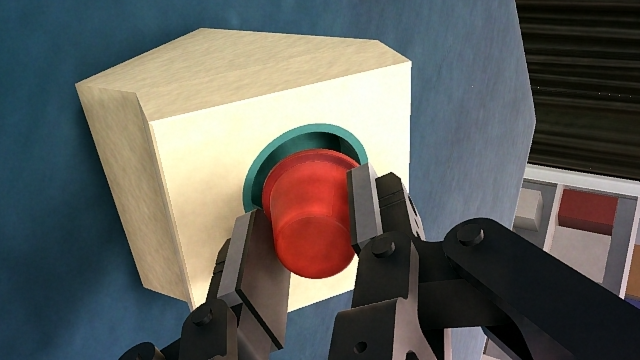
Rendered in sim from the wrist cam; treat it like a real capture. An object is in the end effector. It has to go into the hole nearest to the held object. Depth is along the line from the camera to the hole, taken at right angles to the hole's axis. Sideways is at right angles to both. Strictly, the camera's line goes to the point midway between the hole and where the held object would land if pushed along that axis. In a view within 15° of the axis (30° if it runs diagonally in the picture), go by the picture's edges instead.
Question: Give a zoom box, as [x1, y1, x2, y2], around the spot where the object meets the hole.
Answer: [190, 60, 440, 310]
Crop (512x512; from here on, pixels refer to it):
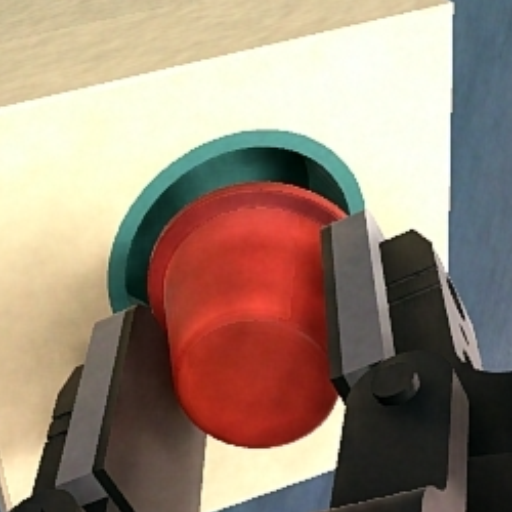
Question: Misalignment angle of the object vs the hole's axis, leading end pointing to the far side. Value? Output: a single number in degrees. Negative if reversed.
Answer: +14.4
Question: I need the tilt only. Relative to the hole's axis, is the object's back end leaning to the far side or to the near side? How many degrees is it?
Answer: near side, 14.4°
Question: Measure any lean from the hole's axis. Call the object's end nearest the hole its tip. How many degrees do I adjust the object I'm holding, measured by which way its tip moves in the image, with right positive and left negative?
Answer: -20.2°
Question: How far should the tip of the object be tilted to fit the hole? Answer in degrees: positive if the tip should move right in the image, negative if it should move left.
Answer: -20.2°
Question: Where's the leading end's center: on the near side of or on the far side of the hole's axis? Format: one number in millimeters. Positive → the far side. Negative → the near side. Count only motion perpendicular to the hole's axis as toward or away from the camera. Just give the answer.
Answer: -1
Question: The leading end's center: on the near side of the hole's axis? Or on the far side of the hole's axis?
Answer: near side
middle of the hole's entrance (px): x=242, y=258
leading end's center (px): x=261, y=281
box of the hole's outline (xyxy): [125, 146, 351, 360]
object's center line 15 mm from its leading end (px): x=259, y=338
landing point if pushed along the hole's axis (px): x=240, y=255
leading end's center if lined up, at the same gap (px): x=263, y=284
